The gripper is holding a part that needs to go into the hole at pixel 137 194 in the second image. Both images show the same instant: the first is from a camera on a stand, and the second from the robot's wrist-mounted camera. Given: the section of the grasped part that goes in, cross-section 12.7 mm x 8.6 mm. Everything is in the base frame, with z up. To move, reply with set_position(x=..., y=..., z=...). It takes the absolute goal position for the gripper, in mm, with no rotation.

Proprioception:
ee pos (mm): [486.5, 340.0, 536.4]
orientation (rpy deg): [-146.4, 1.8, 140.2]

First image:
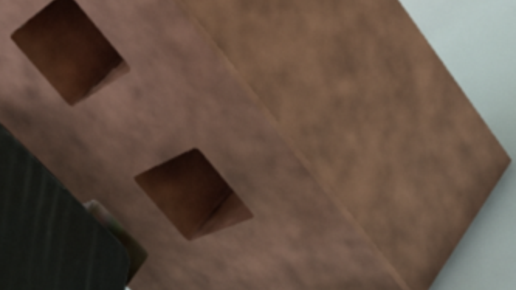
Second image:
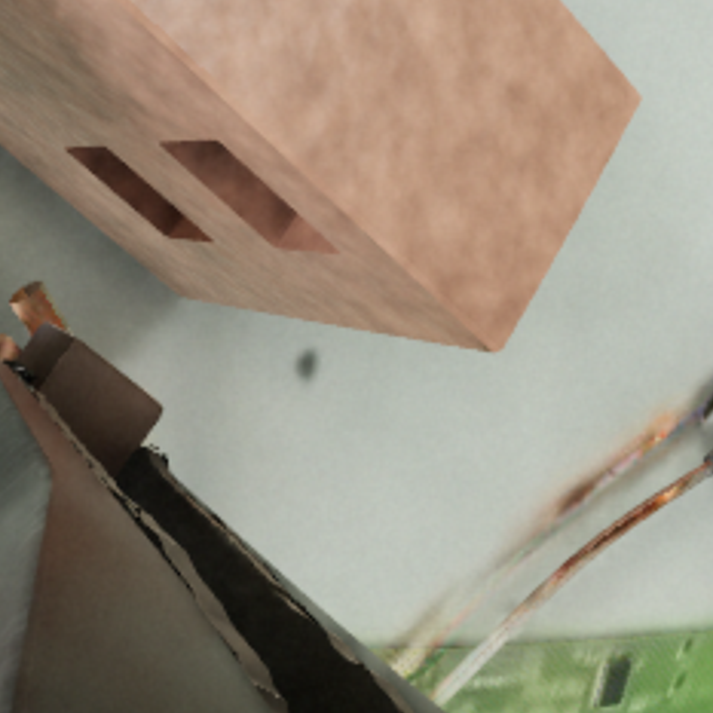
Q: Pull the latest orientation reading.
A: [-146.4, 1.8, 140.2]
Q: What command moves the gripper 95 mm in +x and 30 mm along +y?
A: set_position(x=581.5, y=370.0, z=536.4)
